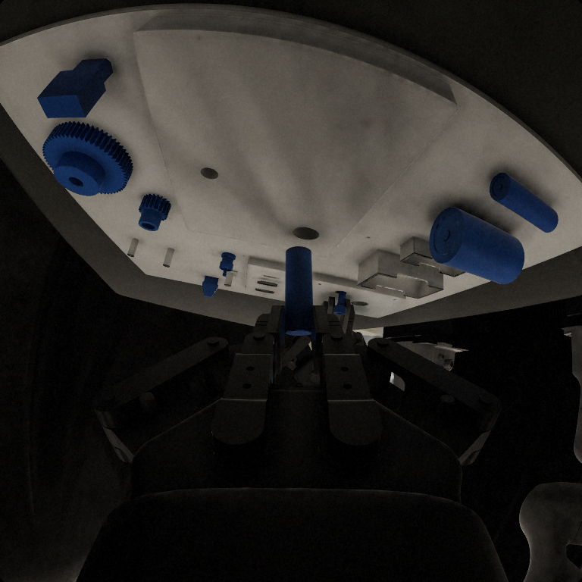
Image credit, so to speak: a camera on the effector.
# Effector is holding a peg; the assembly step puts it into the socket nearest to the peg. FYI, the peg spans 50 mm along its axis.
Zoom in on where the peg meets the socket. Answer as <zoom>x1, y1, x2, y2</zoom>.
<zoom>230, 210, 370, 350</zoom>
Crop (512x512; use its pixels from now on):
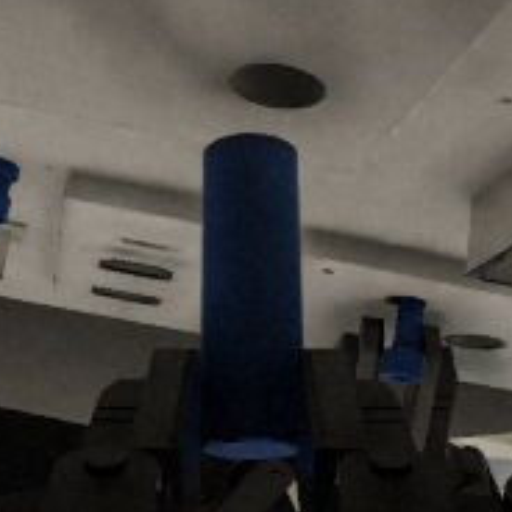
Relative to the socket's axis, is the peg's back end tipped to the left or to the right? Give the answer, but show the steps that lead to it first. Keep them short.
Leading end at (250, 153)
50 mm back along its center line: (251, 449)
If it were straight, that would be at (205, 448)
The difference has a component of 45.1 px to the right
At about 6.51 px/mm, that's 45.1 / 6.51 = 6.9 mm
Its back end leans asin(6.9 / 50) = 8° that way, so its leading end points to the left
So: right
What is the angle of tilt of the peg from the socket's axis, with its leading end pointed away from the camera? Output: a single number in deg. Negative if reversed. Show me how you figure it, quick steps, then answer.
If it were straight, the peg would be seen about 67° from end-on
It's seen about 64° from end-on
Its back end leans 67 - 64 = 3° nearer to the camera, so its leading end points further from the camera
So: 3
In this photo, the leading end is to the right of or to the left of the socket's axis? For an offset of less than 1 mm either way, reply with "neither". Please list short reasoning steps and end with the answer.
Leading end at (250, 153), socket at (277, 87)
Gap along the axis ≈ 12.8 mm
Pushed straight in, it lands at (260, 85)
Its miss has a component of 17.3 px to the left
Scale that way ≈ 5.83 px/mm
Offset = 17.3 / 5.83 = 3.0 mm
So: left
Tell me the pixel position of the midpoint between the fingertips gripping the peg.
(248, 425)
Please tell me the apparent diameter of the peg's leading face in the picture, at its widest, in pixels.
95
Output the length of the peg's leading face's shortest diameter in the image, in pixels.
42
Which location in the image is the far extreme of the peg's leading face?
(247, 173)
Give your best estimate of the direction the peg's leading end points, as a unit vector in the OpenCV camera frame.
[0.00, -0.95, 0.31]
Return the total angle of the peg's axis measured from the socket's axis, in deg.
9
